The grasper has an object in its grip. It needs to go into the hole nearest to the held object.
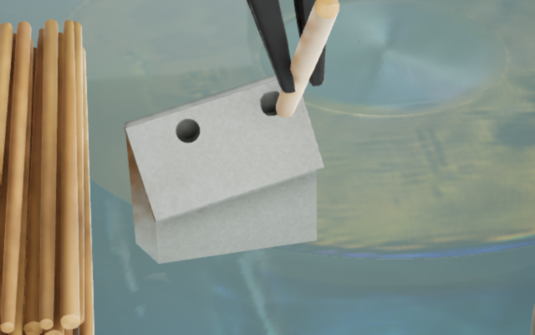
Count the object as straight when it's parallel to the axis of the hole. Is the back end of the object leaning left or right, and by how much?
Left, 4°
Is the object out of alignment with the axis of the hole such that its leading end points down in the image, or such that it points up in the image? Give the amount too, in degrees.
down, 9°
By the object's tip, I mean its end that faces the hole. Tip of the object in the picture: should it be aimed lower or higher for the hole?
higher
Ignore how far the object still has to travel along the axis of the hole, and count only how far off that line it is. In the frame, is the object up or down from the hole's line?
It's down from the line in the frame.
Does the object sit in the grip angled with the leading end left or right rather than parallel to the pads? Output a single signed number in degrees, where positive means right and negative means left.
0
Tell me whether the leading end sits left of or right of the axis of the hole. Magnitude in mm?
right, 3.2 mm
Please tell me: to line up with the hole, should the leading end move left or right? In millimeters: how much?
left, 3.2 mm
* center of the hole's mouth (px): [272, 103]
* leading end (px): [284, 108]
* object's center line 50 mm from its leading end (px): [289, 96]
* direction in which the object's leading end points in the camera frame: [-0.02, 0.04, 1.00]
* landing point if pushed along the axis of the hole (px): [280, 105]
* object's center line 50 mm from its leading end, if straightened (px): [299, 119]
